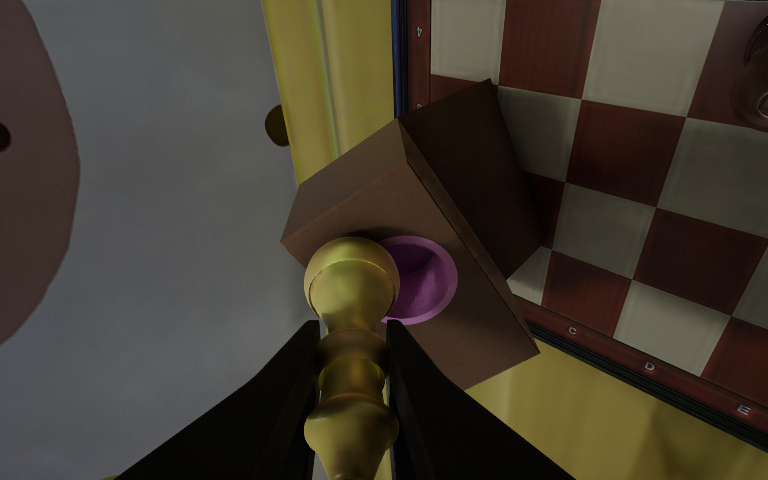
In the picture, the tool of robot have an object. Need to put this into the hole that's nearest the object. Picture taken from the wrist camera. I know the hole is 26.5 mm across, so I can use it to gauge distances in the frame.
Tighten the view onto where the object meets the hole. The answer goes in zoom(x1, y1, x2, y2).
zoom(170, 60, 590, 480)
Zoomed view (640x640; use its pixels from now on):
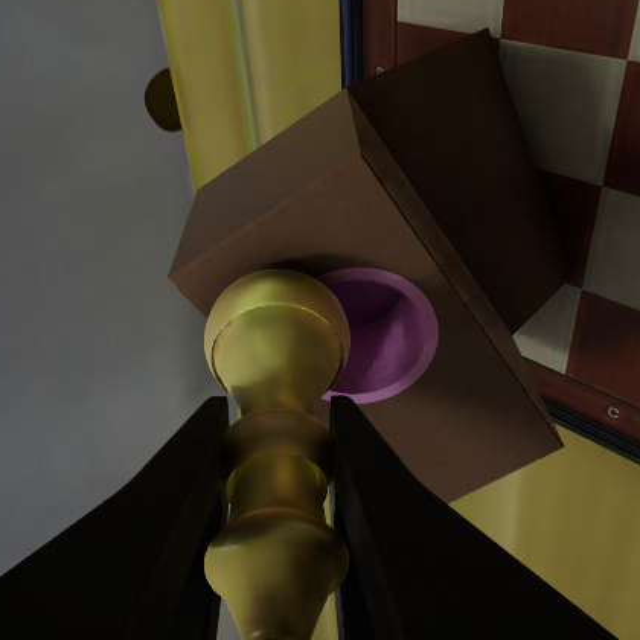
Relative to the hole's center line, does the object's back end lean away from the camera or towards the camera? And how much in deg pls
Away, 1°
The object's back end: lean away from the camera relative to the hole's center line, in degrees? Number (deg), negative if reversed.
1
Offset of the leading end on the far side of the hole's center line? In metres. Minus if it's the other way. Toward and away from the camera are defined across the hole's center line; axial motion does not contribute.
-0.0062
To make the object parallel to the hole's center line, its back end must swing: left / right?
Left
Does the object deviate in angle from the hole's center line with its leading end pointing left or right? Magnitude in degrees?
Left, 2°
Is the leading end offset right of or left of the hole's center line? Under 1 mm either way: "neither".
Left
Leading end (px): (277, 325)
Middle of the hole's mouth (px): (356, 339)
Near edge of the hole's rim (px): (356, 279)
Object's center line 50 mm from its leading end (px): (276, 555)
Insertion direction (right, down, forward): [-0.03, -0.48, 0.88]
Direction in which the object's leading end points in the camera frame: [-0.06, -0.50, 0.86]
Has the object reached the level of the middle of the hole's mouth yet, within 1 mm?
No
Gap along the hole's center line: 0.0034 m
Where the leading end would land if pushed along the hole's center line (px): (278, 315)
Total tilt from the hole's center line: 2°
